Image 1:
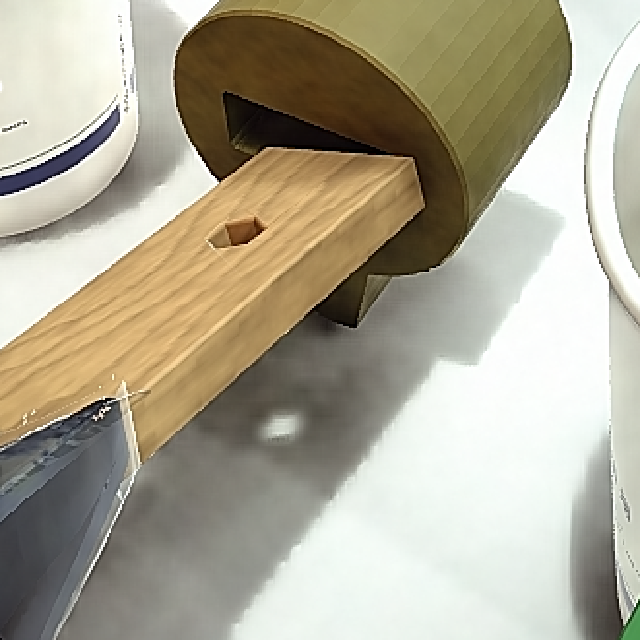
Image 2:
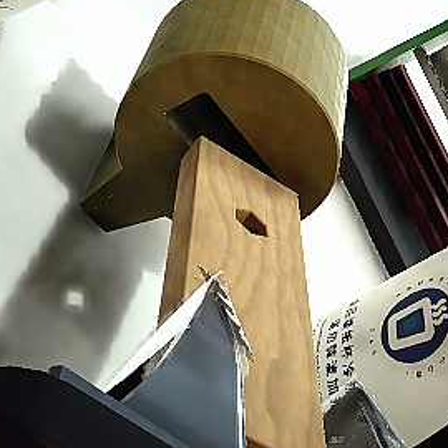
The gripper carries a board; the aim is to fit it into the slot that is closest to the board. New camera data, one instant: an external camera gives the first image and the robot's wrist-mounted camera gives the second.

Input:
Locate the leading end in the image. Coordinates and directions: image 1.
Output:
(344, 175)

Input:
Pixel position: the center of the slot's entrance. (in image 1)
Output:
(311, 152)

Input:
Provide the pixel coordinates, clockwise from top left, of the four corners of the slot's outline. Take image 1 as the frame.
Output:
(221, 89), (402, 158), (404, 216), (230, 146)

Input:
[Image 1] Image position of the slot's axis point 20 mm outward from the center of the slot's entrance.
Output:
(235, 244)

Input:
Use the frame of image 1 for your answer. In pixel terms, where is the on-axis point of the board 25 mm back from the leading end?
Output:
(238, 263)

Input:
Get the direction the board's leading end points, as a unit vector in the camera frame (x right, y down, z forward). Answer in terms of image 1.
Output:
[0.63, -0.45, 0.63]

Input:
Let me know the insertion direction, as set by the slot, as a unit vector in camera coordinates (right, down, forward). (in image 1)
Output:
[0.57, -0.64, 0.52]

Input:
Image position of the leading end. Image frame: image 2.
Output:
(240, 177)

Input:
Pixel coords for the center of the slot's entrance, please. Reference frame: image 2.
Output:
(225, 152)

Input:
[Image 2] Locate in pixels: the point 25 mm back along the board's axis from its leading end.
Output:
(239, 239)

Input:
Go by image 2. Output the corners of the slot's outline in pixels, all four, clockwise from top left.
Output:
(161, 114), (205, 90), (286, 189), (243, 209)

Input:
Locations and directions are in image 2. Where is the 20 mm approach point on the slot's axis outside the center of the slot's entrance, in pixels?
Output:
(208, 212)

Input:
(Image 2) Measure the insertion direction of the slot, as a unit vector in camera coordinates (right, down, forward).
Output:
[0.10, -0.55, 0.83]

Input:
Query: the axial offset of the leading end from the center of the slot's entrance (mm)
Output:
1.5

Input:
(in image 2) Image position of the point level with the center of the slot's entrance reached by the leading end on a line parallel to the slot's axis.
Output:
(241, 173)

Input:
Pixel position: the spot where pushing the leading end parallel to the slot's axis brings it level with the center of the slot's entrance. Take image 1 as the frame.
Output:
(349, 168)

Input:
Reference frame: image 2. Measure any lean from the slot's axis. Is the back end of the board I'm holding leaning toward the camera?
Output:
Yes.

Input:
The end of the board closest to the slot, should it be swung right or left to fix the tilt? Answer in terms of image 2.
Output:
It should be swung right.

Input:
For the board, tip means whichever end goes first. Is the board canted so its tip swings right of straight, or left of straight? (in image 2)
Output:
Left

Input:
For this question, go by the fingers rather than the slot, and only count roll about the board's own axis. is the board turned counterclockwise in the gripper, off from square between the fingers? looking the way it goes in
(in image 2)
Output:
yes

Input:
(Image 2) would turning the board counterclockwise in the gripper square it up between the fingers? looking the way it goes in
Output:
no

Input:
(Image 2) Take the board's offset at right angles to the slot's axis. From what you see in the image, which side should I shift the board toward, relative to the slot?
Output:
The left

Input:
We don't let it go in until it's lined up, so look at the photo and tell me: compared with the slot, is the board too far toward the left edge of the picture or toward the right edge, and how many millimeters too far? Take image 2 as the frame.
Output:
Toward the right edge, 4.4 mm

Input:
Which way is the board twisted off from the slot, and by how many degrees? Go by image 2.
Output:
Counterclockwise, 20°

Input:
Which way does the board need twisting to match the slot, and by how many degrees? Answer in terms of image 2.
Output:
Clockwise, 20°

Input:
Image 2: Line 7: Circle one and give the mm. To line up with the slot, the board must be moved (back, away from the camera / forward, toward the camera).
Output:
Forward, toward the camera, 4.4 mm

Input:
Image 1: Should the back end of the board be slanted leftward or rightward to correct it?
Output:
It should be slanted rightward.
